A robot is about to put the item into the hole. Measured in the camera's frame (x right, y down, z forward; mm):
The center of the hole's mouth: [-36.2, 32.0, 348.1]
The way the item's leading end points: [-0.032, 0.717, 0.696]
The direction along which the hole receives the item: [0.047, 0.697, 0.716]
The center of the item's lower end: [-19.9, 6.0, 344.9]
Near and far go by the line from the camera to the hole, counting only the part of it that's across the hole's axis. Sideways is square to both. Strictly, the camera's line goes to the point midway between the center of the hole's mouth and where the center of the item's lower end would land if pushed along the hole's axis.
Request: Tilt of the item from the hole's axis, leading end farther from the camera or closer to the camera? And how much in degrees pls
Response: 1° closer

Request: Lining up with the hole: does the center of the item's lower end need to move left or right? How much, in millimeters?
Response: 19.8 mm left

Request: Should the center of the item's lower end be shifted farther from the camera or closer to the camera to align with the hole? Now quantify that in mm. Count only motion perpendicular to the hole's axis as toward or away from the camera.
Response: 13.2 mm closer

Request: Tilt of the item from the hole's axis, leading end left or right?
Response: left
